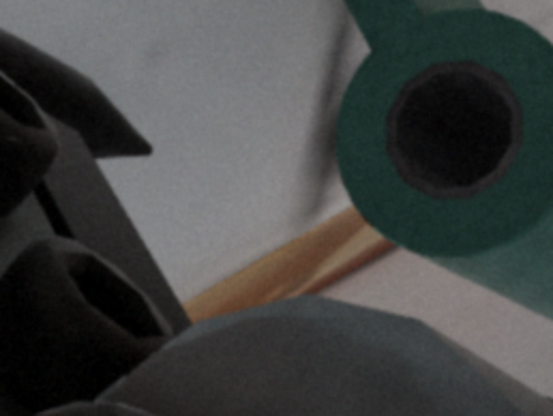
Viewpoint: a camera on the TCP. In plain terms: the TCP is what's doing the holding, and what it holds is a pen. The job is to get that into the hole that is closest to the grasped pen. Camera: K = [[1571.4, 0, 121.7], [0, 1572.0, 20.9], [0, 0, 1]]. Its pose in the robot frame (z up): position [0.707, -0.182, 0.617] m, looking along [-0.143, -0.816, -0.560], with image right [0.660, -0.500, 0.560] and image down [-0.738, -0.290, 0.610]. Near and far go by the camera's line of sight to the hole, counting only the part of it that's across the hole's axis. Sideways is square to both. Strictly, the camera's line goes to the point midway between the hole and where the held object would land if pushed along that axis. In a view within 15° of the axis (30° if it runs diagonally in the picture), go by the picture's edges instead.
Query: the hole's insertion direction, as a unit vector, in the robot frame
[0.00, -1.00, 0.00]
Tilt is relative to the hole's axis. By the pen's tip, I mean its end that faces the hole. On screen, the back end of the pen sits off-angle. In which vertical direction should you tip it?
Up
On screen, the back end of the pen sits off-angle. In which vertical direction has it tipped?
Down
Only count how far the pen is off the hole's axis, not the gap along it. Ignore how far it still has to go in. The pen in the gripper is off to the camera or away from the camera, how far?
Away from the camera, 11 mm.
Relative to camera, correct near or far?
Near
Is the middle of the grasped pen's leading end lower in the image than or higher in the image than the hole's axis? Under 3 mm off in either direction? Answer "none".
lower
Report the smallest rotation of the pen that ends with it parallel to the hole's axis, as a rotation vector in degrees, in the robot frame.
[1, 0, -2]
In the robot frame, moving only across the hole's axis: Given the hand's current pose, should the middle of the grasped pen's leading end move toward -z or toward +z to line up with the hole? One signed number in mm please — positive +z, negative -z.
+7
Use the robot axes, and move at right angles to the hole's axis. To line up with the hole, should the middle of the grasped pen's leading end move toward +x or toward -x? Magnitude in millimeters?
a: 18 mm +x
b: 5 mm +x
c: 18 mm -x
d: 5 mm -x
a
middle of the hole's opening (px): (452, 129)
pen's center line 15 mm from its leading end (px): (51, 112)
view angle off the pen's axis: 33.7°
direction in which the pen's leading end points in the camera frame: [0.53, 0.27, 0.80]
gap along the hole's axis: 29 mm
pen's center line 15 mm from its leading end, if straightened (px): (56, 108)
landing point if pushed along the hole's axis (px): (287, 214)
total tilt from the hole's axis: 2.1°
